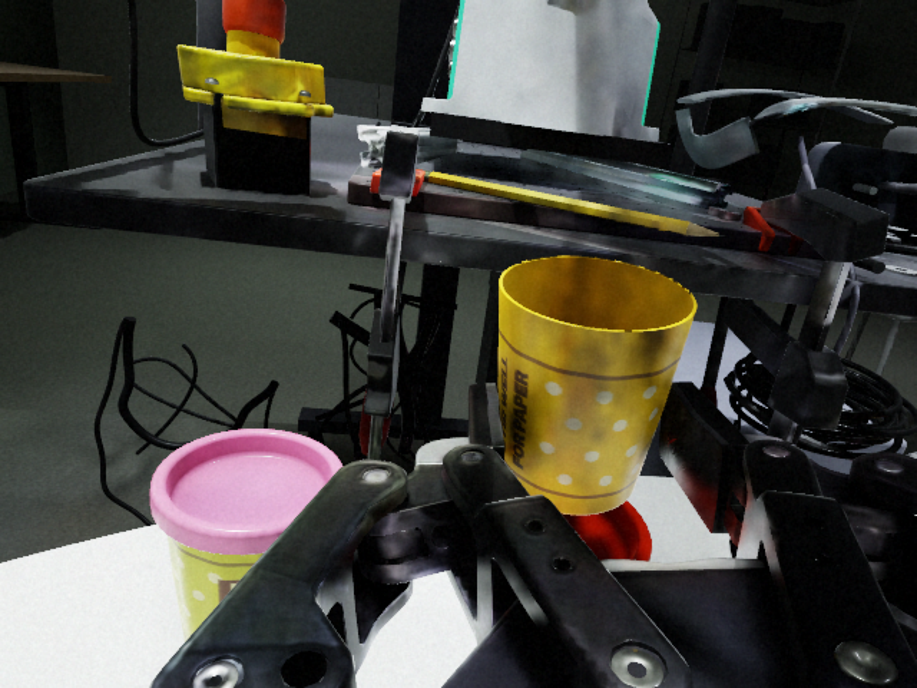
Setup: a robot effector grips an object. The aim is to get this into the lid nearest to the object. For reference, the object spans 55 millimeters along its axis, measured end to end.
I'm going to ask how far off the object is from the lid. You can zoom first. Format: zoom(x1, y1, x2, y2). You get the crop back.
zoom(330, 130, 780, 580)
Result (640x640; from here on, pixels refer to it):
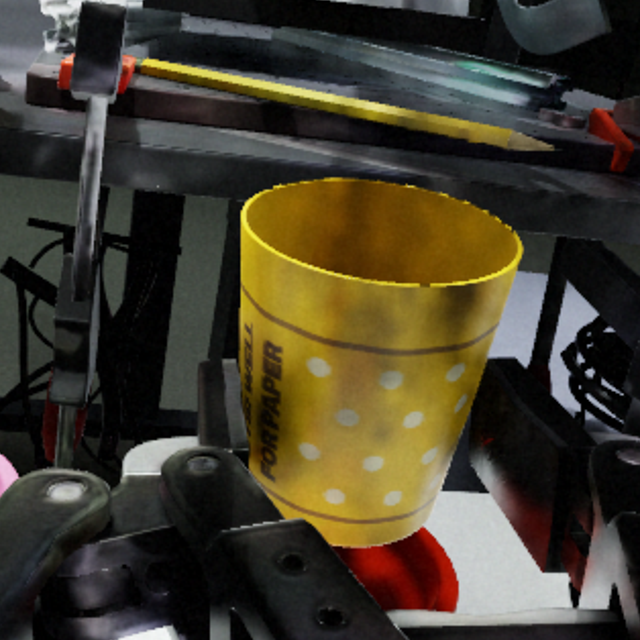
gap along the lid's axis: 10 mm
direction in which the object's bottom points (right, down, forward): [-0.05, 0.89, 0.46]
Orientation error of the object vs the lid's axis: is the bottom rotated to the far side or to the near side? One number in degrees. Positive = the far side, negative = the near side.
7
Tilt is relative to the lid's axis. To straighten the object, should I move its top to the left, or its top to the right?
Top to the right
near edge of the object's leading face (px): (322, 549)
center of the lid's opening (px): (326, 549)
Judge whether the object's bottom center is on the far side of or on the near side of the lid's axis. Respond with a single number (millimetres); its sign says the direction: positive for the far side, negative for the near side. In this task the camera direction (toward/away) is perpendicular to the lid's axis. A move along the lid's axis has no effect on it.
7
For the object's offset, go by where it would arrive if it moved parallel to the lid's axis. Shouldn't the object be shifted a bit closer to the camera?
Yes
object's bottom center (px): (336, 485)
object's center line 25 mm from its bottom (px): (354, 377)
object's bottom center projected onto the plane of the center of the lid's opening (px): (326, 527)
